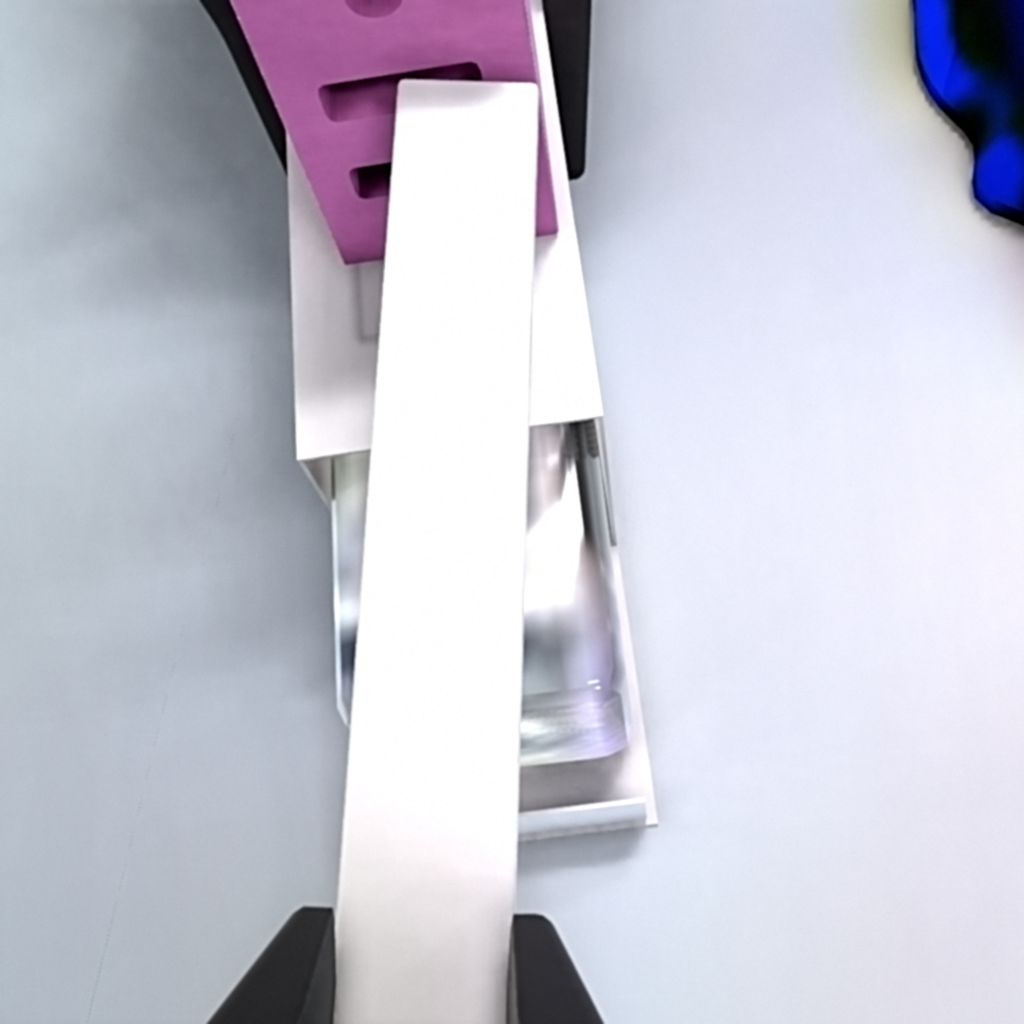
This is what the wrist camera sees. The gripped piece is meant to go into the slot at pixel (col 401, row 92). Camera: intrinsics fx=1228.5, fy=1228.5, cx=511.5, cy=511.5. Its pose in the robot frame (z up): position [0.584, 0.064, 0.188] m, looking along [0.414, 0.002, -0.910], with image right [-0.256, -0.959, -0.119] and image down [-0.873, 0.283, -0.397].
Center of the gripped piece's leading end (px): (468, 88)
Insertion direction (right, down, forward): [-0.08, -0.91, 0.41]
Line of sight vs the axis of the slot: 46.8°
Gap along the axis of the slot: 3.7 mm
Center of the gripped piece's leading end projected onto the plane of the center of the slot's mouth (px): (466, 63)
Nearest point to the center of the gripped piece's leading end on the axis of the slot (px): (403, 117)

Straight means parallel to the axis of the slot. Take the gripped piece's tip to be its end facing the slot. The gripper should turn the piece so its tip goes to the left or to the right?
So the tip goes to the left.

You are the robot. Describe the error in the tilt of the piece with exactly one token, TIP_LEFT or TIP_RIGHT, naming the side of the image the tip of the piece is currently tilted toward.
TIP_RIGHT

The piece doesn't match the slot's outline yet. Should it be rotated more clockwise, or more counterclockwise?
It should be rotated more counterclockwise.

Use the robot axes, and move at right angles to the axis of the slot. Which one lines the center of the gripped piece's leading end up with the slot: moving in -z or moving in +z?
-z

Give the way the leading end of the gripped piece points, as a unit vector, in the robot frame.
[0.95, -0.30, 0.07]

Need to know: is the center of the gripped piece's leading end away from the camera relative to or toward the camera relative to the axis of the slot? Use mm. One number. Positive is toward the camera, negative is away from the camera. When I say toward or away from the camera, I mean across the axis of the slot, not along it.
4.0

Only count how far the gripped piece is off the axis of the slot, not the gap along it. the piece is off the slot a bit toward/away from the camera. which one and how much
toward, 4.0 mm

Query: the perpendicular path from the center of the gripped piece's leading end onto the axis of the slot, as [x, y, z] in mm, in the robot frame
[1.4, 8.1, -3.0]

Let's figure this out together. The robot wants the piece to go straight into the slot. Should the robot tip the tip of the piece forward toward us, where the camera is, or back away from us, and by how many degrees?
Back away from us, 4.8 degrees.

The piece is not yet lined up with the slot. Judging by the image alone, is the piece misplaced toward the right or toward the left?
Toward the right
